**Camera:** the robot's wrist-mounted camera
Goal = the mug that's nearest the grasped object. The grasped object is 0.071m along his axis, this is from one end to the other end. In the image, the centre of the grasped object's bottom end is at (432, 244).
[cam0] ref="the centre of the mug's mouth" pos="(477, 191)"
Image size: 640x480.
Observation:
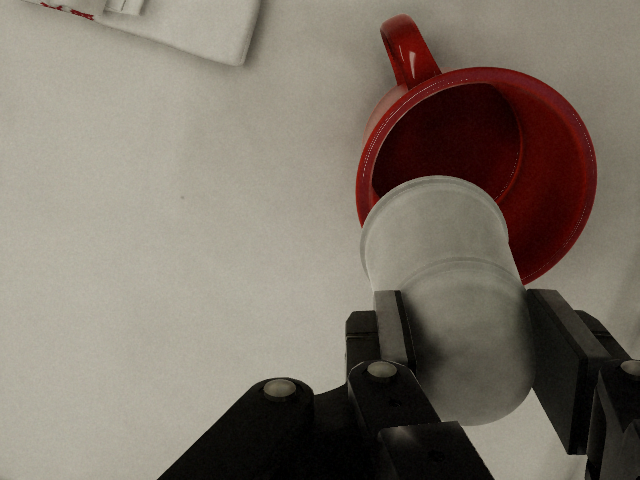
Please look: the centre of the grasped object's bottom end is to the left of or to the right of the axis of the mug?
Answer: left

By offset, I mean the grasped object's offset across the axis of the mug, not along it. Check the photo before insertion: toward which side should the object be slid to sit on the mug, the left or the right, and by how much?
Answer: The right, 24 mm

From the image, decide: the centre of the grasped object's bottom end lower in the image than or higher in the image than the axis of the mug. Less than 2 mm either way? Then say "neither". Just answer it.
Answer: lower

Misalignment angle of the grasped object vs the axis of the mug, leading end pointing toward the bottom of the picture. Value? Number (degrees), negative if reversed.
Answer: -6
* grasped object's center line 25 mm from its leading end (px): (445, 282)
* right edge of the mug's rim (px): (586, 191)
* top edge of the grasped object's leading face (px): (438, 174)
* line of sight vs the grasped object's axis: 27 deg
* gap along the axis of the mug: 51 mm
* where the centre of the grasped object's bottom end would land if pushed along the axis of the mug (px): (413, 200)
